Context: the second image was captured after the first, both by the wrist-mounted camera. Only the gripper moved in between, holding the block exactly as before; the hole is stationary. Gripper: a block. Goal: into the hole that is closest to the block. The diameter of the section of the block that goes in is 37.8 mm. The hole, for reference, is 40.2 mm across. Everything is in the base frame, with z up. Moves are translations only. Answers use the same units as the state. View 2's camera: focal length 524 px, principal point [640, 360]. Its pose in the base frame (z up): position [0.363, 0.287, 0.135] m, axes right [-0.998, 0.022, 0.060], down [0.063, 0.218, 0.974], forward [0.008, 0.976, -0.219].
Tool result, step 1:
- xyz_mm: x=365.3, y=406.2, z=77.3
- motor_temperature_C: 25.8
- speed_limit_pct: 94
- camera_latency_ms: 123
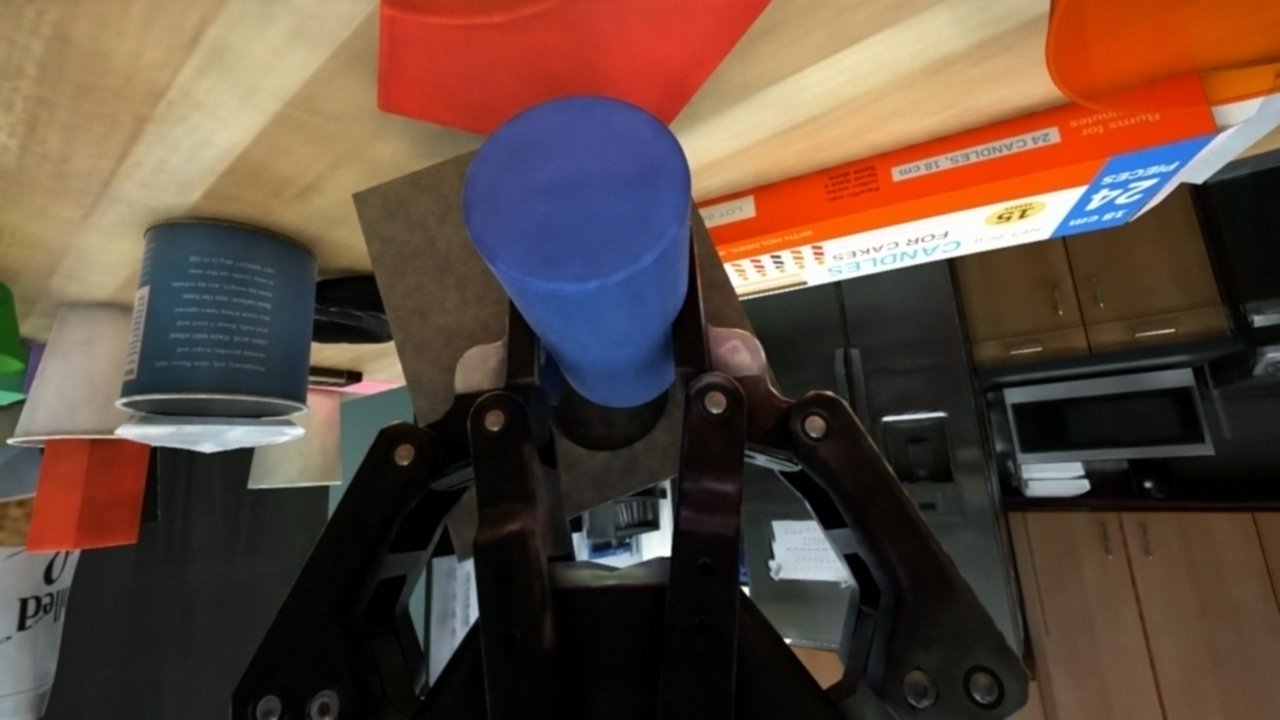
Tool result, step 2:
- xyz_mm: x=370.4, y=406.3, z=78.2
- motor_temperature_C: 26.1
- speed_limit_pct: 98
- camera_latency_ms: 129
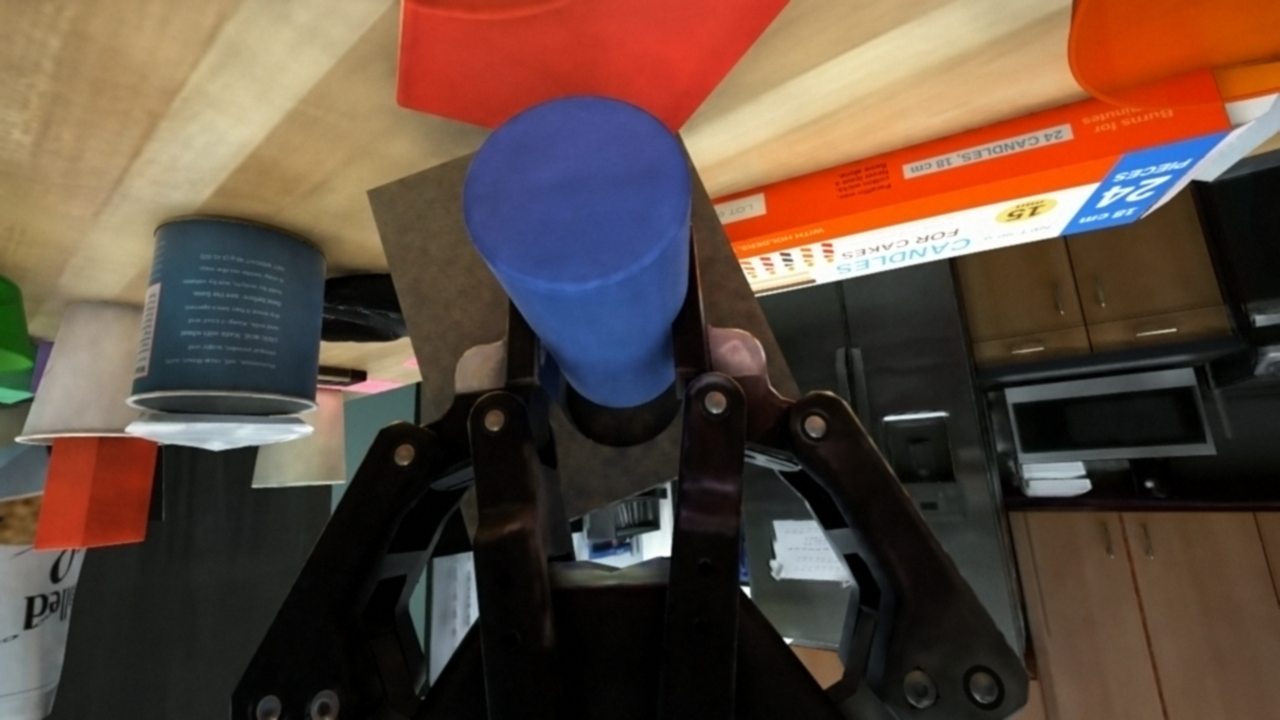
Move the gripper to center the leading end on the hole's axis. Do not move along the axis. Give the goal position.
x=371.9, y=406.3, z=87.2
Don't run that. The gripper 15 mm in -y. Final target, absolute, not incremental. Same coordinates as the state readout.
x=370.4, y=391.3, z=78.2
